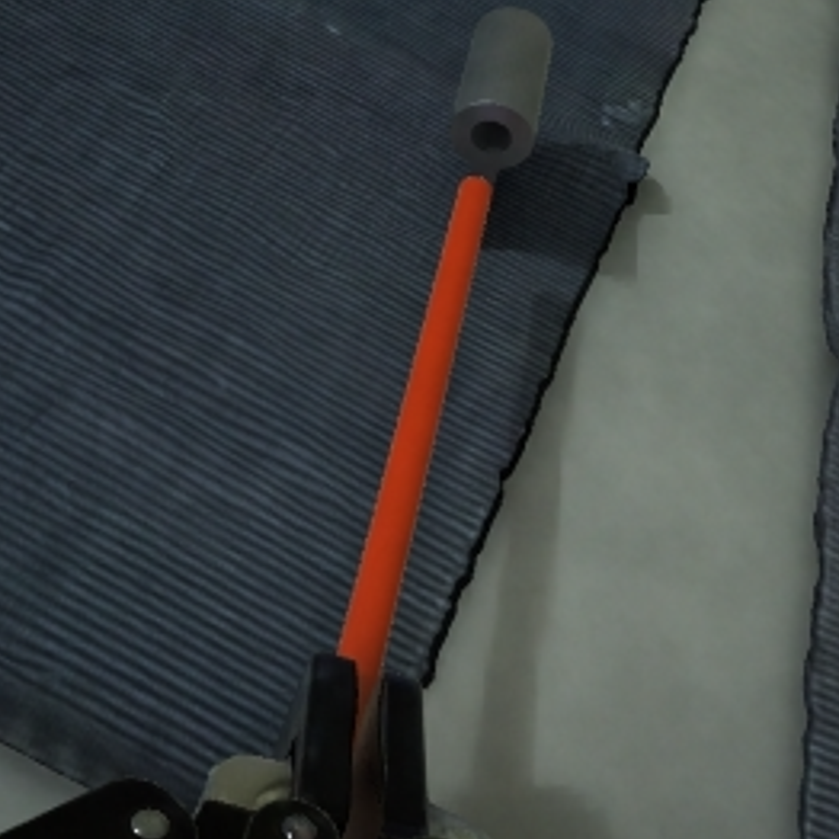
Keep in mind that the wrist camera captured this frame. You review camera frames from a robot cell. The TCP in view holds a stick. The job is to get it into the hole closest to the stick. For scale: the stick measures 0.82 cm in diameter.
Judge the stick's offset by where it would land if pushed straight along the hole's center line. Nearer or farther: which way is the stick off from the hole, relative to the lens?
Farther
